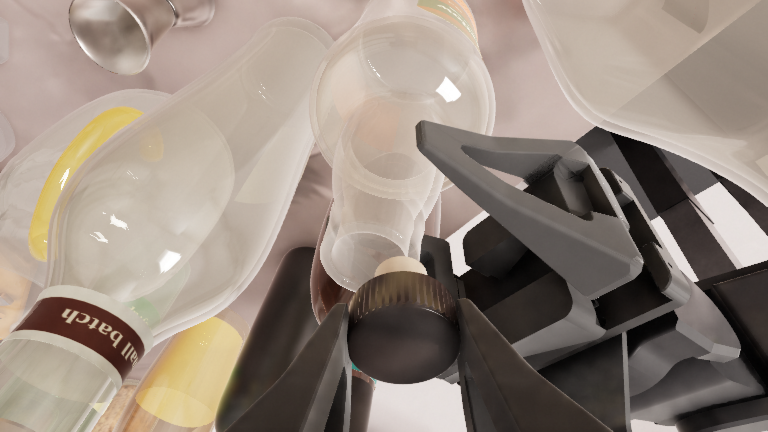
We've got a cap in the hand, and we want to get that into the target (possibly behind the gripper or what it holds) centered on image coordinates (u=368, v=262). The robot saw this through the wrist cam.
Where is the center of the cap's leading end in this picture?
[400, 275]

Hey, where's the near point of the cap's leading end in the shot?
[404, 254]

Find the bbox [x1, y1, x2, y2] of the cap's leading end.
[374, 254, 426, 295]

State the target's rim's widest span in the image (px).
77 px

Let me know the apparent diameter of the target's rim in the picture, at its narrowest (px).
54 px

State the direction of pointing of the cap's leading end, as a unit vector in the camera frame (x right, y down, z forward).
[0.01, -0.52, 0.85]

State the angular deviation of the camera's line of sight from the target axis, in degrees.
46 degrees

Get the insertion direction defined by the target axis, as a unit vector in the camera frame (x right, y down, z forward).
[0.12, -0.62, 0.77]

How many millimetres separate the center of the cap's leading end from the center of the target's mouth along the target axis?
2.7 mm

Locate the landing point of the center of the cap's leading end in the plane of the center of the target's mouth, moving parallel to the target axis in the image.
[401, 268]

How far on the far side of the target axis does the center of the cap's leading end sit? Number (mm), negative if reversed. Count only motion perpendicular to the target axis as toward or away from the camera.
+0.1

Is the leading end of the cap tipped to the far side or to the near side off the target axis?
Far side

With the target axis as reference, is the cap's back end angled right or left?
Right

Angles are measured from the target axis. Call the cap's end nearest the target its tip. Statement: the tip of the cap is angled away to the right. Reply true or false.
false

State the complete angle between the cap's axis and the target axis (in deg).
10 degrees
